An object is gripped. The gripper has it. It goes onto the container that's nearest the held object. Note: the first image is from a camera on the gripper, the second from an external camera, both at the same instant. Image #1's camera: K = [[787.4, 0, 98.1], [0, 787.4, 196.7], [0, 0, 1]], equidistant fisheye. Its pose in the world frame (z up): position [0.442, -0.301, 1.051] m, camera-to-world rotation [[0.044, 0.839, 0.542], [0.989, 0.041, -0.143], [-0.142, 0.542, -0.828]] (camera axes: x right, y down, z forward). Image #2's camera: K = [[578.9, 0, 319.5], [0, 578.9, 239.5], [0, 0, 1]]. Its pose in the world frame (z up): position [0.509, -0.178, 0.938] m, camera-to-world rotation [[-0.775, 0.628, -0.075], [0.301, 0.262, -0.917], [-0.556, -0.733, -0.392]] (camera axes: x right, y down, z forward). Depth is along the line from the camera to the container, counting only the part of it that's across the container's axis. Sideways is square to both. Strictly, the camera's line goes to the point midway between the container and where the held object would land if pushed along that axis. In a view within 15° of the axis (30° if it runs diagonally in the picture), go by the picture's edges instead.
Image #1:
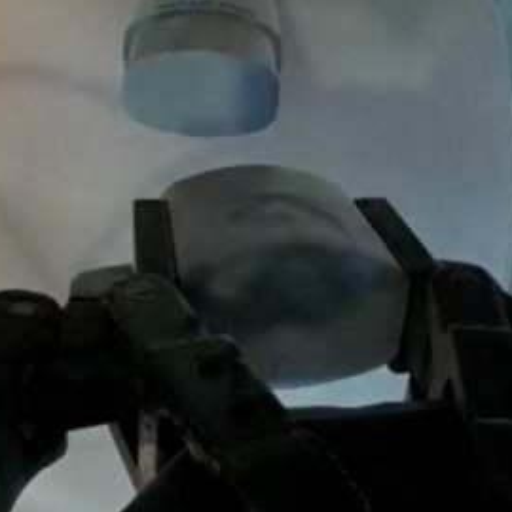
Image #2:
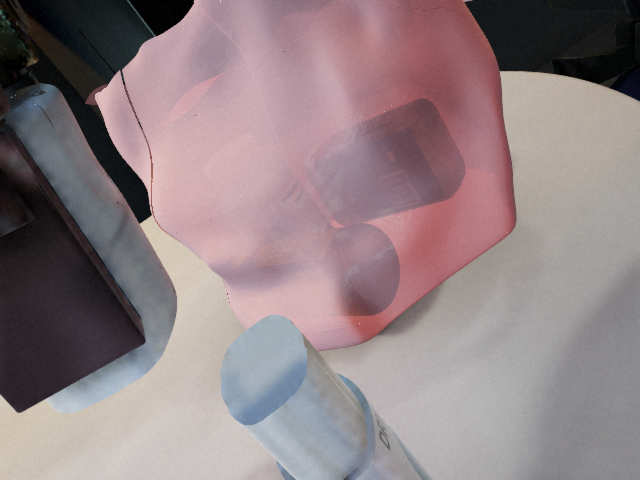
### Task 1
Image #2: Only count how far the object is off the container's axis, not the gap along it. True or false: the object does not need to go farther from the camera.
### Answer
False
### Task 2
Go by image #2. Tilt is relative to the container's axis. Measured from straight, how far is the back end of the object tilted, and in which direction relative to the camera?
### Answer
9.1°, toward the camera
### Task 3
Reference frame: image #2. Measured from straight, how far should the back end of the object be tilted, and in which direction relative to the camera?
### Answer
9.1°, away from the camera
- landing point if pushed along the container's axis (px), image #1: (251, 148)
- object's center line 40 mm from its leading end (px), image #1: (287, 312)
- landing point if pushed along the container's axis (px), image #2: (221, 434)
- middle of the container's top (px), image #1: (200, 95)
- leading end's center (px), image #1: (255, 225)
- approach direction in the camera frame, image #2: [0.56, 0.73, 0.39]
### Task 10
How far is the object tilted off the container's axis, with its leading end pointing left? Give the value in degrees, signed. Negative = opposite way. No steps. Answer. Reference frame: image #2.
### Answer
10.0
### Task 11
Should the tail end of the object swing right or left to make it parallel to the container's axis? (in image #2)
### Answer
left
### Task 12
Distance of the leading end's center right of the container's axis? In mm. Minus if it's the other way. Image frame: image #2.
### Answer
-17.6
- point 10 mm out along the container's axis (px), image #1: (199, 112)
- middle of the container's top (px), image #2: (260, 363)
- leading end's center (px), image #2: (109, 326)
